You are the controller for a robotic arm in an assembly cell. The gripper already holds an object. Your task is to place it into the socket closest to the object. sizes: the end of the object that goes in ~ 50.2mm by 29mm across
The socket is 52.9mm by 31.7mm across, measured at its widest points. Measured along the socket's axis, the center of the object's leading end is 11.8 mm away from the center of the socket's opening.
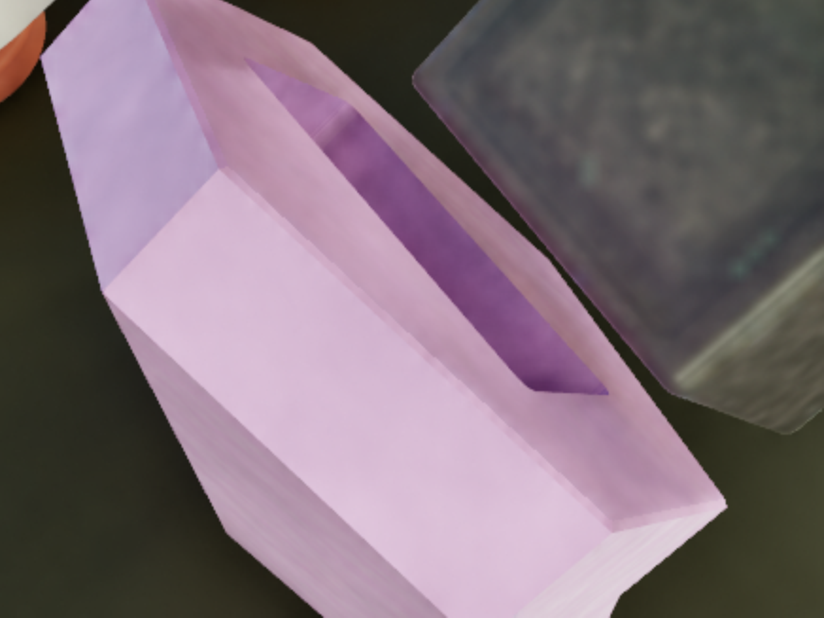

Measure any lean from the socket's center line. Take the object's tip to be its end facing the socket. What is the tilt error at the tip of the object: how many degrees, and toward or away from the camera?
3° away from the camera
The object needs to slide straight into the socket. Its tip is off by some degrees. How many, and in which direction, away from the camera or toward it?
3 degrees, away from the camera.
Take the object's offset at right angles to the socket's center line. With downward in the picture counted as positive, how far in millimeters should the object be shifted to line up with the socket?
-15 mm
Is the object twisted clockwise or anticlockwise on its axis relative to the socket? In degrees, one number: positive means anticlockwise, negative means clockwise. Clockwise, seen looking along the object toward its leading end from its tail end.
-13
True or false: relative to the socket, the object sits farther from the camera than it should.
False
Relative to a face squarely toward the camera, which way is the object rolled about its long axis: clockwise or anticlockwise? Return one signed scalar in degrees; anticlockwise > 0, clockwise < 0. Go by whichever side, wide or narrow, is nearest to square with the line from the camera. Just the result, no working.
-28
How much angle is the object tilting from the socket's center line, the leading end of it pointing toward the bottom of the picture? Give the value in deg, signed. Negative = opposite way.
1
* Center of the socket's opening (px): [424, 223]
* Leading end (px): [583, 252]
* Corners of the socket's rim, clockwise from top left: [239, 54], [349, 101], [613, 395], [528, 391]
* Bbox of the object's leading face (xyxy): [400, 79, 787, 444]
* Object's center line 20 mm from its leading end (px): [715, 127]
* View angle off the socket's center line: 78°
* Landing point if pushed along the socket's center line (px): [509, 321]
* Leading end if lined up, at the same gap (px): [493, 156]
